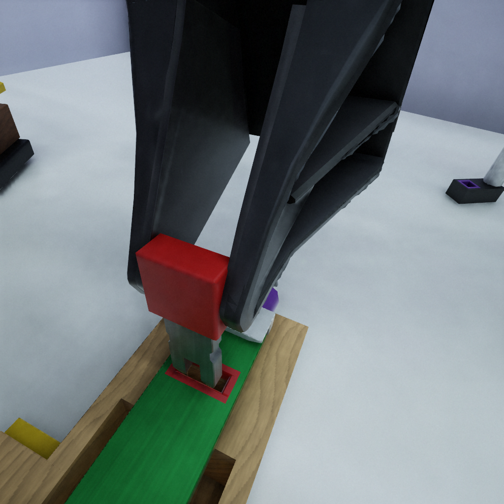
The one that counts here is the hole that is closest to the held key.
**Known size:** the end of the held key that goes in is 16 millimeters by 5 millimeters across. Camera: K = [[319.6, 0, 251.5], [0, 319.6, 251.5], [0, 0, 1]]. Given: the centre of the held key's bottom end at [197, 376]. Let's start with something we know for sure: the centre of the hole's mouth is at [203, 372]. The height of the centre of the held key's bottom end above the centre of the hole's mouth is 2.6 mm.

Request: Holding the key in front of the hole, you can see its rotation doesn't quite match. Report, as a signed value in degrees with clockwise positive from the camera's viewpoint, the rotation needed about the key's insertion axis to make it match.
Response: -3 degrees
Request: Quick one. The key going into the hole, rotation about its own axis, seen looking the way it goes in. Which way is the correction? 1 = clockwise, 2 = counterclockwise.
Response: 2
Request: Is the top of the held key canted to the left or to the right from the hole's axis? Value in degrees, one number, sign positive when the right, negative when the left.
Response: -3
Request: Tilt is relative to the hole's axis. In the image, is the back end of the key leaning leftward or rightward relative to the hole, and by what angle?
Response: Leftward, 3°
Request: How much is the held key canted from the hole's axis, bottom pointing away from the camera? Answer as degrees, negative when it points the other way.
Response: -4
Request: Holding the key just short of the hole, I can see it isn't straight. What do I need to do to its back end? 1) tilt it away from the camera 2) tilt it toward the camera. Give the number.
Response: 2
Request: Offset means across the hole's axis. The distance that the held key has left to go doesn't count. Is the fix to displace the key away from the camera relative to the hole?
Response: Yes
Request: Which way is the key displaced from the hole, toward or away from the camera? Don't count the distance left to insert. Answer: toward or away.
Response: toward
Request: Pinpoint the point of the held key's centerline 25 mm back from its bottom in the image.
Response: [192, 329]
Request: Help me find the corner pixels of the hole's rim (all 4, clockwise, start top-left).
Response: [186, 354], [230, 375], [221, 392], [176, 370]
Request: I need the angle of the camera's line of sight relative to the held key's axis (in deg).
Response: 31
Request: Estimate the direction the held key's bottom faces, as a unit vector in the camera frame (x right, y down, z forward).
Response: [-0.05, 0.78, 0.62]
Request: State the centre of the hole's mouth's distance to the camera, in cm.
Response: 11.9 cm
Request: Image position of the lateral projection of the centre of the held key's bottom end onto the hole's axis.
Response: [203, 369]
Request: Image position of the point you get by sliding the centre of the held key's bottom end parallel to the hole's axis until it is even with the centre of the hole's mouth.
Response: [197, 380]
